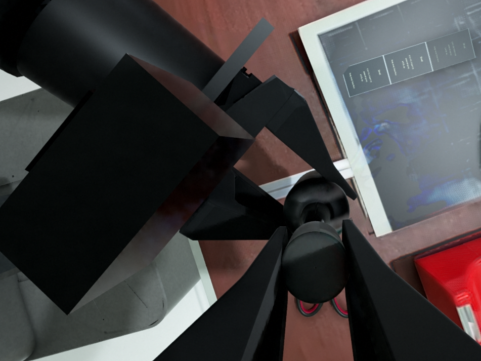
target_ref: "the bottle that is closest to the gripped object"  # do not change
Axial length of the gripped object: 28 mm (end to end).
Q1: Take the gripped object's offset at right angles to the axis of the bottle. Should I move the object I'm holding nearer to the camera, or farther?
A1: I should move it nearer.
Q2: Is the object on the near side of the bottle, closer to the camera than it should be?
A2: No
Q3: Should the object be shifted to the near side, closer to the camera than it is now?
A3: Yes
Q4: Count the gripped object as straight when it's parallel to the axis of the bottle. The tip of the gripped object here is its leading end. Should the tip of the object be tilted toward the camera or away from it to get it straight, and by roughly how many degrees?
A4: Toward the camera, 9°
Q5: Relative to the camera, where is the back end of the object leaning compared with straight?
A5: Toward the camera
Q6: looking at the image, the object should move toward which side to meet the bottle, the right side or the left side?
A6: the left side
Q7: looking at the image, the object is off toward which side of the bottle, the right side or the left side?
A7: the right side
